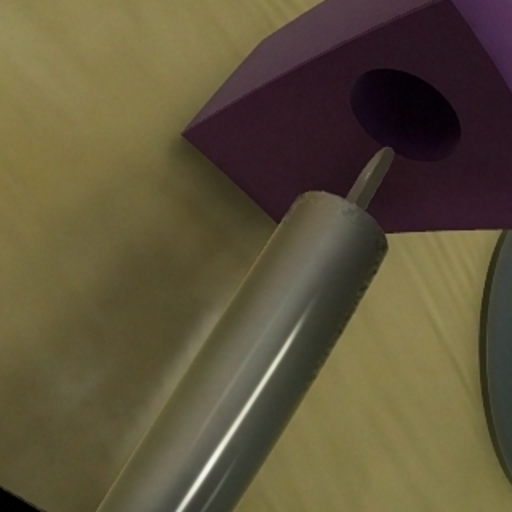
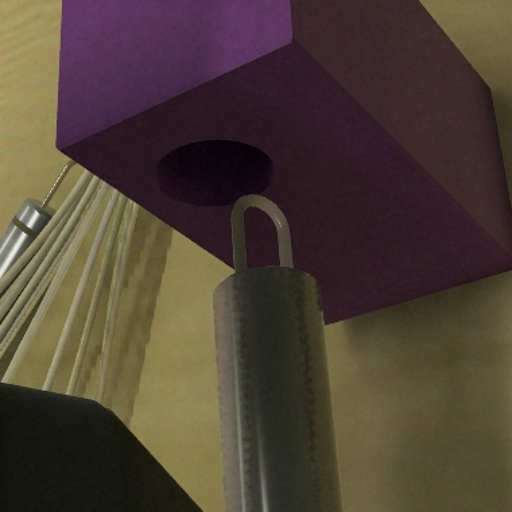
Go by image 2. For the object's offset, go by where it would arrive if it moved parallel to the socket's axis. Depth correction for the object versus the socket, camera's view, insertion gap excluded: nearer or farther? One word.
nearer

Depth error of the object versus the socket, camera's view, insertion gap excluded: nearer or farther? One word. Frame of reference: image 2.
farther

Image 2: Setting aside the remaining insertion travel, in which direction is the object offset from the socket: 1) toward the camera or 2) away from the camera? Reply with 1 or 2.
2

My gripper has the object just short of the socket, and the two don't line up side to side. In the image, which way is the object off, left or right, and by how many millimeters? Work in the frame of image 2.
Right, 7 mm
